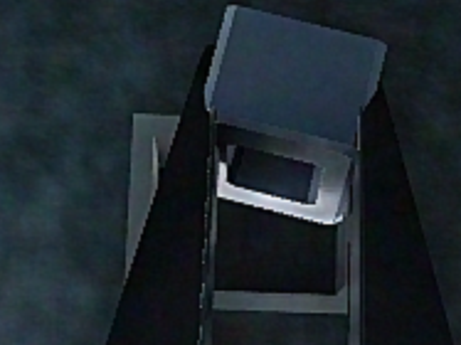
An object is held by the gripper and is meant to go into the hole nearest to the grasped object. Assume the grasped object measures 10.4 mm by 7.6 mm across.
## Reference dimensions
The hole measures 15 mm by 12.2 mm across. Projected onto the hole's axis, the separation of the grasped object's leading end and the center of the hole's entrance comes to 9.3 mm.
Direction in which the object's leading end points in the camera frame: [0.00, 0.36, 0.93]
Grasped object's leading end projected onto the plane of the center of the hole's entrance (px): (276, 190)
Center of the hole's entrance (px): (248, 212)
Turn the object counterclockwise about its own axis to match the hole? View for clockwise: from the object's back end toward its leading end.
Yes
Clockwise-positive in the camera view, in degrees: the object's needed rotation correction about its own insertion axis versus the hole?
-12°
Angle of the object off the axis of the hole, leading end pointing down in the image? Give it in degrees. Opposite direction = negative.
1
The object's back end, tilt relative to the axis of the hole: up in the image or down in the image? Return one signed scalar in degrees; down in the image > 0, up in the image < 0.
-1
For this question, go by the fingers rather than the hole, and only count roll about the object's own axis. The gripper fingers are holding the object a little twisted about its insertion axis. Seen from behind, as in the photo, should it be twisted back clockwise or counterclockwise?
Counterclockwise
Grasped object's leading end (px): (280, 161)
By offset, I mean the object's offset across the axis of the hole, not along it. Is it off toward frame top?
Yes
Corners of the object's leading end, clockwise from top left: (224, 95), (362, 129), (338, 228), (197, 193)
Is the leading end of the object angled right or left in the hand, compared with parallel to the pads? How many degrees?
1 degree left
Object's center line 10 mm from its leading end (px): (286, 121)
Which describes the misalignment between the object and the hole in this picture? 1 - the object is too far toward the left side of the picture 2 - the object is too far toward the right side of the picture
2
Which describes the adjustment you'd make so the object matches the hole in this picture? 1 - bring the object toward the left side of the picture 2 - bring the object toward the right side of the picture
1
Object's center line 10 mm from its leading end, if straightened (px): (285, 124)
